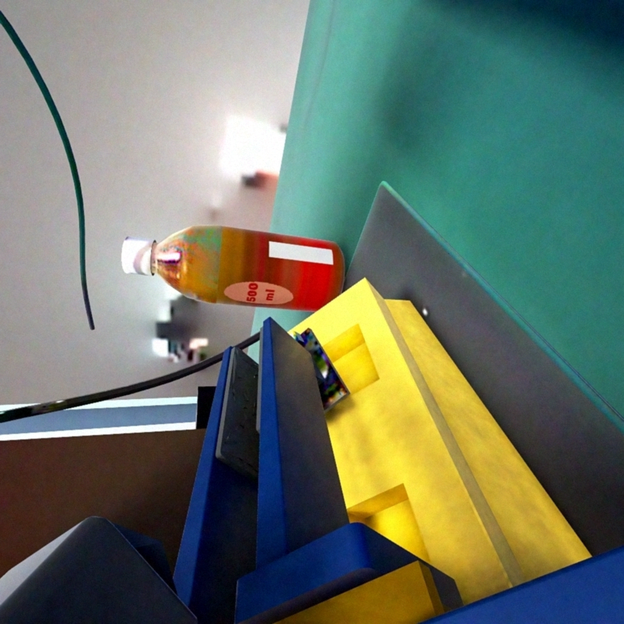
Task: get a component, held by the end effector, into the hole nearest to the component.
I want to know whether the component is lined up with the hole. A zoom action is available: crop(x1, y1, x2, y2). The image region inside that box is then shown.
crop(180, 290, 480, 590)
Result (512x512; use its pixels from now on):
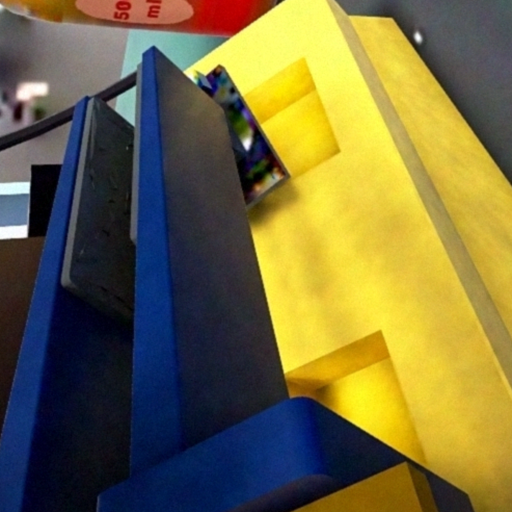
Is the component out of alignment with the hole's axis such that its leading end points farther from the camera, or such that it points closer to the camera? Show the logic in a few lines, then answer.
Leading end at [203, 160]
10 mm back along its center line: [183, 153]
If it were straight, that would be at [179, 144]
The difference has a component of 6.8 px closer to the camera
At about 2.38 px/mm, that's 6.8 / 2.38 = 2.9 mm
Its rear end leans asin(2.9 / 10) = 17° that way, so its leading end points farther from the camera
=> Farther
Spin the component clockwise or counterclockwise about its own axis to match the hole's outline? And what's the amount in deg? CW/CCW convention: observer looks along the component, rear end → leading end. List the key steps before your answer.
Across its leading end, its midline runs from [154, 200] to [255, 117]
Matched to the hole, that would run from [151, 191] to [259, 126]
So it's rolled about 8° counterclockwise
=> 8 degrees clockwise
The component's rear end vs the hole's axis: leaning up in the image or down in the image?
Down
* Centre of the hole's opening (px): [268, 132]
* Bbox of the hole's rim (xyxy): [210, 55, 340, 217]
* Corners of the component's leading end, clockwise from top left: [131, 146], [224, 66], [291, 176], [181, 261]
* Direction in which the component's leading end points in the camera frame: [0.51, 0.33, 0.79]
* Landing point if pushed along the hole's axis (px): [242, 185]
